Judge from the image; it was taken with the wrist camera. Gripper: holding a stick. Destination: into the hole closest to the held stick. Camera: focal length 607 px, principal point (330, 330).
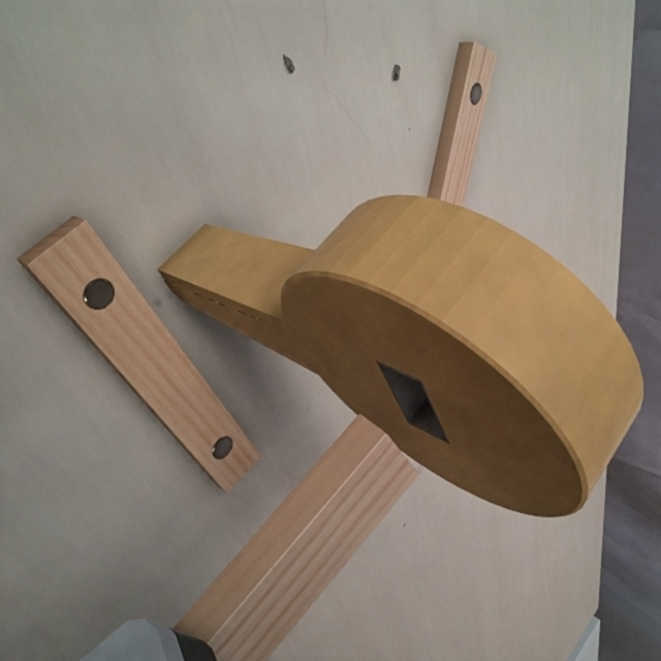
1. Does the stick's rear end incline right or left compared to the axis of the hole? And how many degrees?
left, 3 degrees
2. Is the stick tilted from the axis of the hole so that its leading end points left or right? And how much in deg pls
right, 3 degrees
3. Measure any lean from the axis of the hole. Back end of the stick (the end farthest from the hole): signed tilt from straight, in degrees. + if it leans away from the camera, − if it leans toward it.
8°
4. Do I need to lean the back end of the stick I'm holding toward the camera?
Yes.
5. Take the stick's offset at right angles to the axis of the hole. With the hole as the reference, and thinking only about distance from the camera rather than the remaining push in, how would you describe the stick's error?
Closer to the camera than the target
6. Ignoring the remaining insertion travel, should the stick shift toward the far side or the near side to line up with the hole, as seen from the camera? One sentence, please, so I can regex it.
It should shift toward the far side.
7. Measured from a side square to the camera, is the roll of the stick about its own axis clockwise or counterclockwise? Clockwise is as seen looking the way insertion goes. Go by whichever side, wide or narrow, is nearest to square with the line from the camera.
counterclockwise
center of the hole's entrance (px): (414, 403)
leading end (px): (390, 444)
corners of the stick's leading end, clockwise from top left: (359, 412), (387, 433), (420, 474), (393, 454)
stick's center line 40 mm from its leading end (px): (239, 622)
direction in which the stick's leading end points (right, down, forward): [0.66, -0.72, 0.19]
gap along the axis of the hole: 10 mm
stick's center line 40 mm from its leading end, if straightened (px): (245, 637)
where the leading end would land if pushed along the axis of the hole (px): (421, 403)
